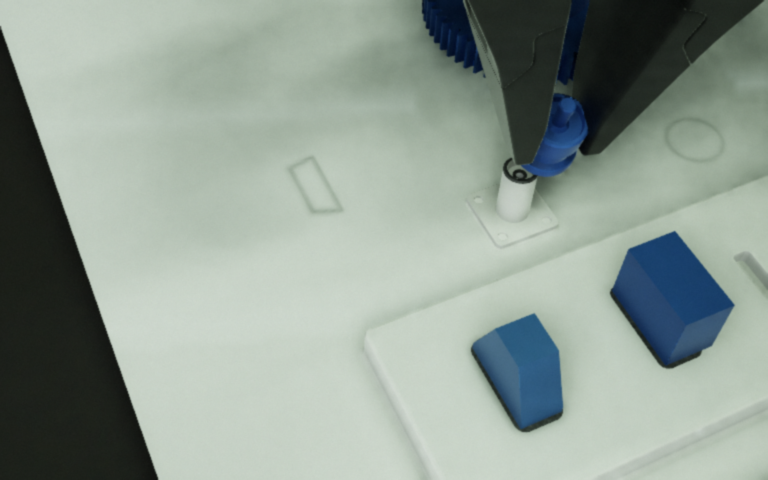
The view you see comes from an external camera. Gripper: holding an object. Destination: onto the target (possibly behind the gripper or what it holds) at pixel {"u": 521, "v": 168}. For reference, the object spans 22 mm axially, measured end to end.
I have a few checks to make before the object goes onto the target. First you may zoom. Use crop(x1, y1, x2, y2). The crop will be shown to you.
crop(470, 50, 640, 220)
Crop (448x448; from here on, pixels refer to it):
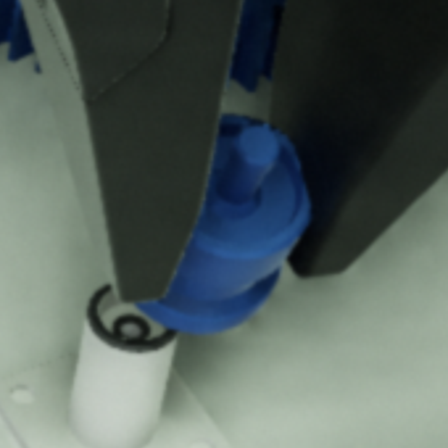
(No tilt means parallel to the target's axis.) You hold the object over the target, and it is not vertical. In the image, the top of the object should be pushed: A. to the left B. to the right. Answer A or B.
A
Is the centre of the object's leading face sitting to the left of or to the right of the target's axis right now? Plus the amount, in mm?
4 mm right
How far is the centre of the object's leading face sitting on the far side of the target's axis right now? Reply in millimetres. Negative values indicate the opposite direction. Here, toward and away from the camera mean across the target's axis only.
4
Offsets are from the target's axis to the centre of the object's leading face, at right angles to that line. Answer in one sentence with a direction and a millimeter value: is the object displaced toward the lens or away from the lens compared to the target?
It is displaced 4 mm away from the lens.
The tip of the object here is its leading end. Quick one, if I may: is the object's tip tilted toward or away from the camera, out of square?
Away
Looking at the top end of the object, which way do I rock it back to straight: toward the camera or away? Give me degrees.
Away from the camera, 15°
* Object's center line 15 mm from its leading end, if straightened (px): (221,142)
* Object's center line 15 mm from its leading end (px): (234,183)
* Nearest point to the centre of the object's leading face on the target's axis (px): (140,286)
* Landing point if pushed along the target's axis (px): (187,287)
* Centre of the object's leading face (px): (193,261)
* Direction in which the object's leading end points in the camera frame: [-0.07, 0.35, 0.93]
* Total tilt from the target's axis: 16°
